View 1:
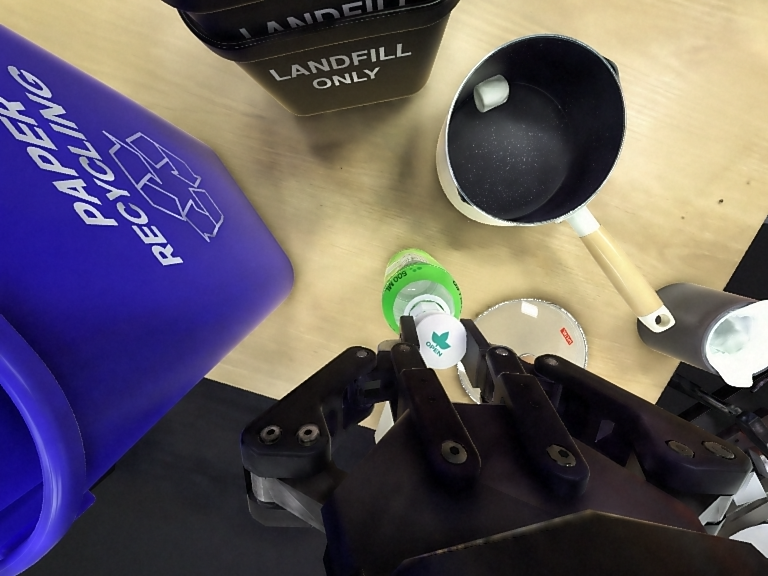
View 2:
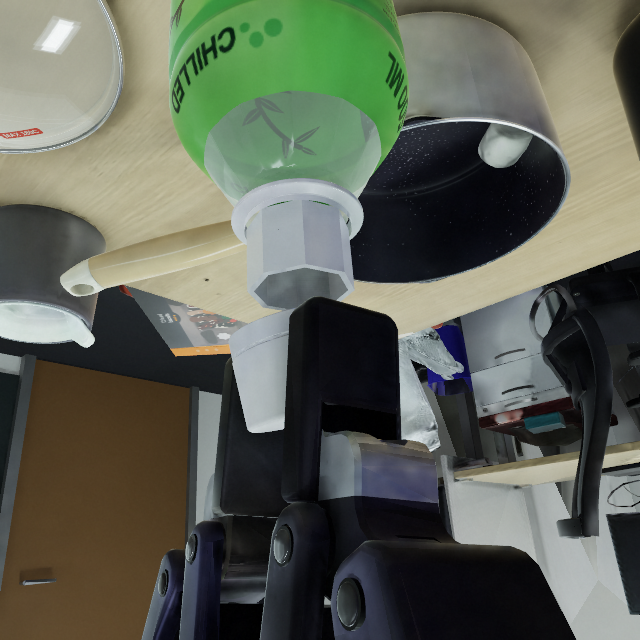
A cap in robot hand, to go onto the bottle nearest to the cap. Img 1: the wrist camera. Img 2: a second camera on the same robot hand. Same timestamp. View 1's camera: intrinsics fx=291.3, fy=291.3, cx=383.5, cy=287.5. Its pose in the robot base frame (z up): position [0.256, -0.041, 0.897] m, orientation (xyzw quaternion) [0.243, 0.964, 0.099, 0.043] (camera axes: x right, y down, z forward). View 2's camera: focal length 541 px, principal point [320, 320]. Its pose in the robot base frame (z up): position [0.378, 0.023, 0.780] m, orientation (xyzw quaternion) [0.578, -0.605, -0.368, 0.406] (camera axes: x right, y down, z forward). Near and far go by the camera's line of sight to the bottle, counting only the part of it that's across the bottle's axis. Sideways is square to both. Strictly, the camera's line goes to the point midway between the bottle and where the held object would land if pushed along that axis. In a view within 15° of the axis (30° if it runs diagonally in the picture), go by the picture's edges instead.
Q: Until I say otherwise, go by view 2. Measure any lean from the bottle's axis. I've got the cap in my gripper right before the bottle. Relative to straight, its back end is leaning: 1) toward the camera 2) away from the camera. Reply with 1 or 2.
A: 2
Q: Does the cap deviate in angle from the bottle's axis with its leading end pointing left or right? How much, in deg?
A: 10.7 degrees left
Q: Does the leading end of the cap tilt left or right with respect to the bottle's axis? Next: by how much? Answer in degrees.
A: 10.7 degrees left
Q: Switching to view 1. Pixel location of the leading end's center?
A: [433, 335]
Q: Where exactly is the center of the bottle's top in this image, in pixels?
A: [430, 327]
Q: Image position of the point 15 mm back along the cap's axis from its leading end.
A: [438, 339]
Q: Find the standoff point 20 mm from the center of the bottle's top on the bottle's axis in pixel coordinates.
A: [434, 339]
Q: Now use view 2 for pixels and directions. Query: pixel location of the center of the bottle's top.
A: [301, 290]
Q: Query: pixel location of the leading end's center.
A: [293, 326]
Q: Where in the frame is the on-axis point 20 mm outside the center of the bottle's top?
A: [306, 373]
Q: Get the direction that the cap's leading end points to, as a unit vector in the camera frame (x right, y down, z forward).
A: [-0.25, -0.94, 0.25]
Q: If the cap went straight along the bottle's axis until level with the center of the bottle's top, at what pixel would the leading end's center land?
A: [292, 291]
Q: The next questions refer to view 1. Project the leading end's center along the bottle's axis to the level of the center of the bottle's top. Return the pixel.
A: [431, 330]
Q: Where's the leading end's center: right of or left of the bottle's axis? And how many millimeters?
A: 0 mm
